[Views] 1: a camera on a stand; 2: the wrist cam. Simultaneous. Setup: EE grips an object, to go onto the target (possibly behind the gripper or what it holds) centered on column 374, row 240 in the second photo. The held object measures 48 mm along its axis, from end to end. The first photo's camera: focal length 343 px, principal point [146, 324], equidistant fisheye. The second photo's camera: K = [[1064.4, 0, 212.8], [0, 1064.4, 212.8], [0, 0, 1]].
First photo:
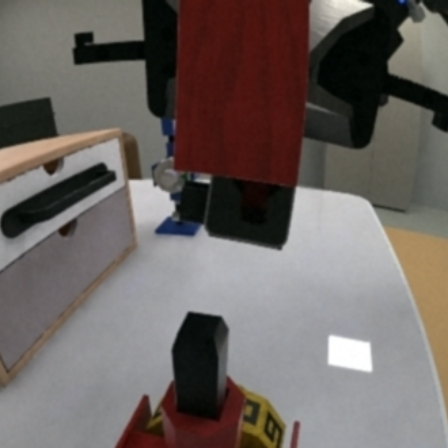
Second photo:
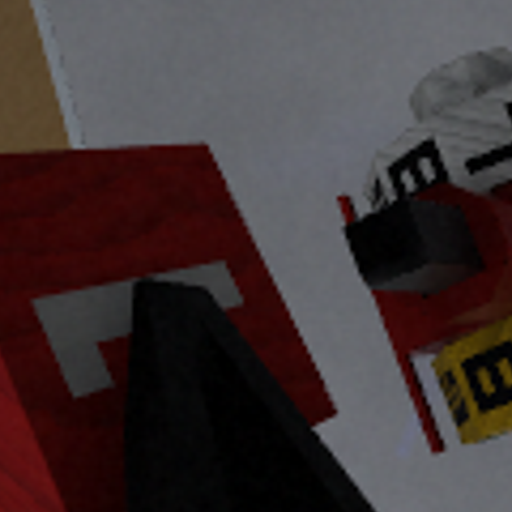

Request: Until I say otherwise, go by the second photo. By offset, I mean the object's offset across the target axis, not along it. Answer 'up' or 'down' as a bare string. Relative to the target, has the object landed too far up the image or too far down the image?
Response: down

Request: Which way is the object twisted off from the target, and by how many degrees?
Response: Counterclockwise, 8°

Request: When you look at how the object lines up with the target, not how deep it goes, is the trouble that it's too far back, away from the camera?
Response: Yes

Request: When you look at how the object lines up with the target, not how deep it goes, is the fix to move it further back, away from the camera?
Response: No

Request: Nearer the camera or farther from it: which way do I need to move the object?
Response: Nearer the camera.

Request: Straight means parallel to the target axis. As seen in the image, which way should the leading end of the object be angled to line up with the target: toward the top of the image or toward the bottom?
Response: bottom

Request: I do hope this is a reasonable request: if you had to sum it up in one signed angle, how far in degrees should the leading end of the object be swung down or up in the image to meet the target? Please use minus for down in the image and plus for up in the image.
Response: -10°
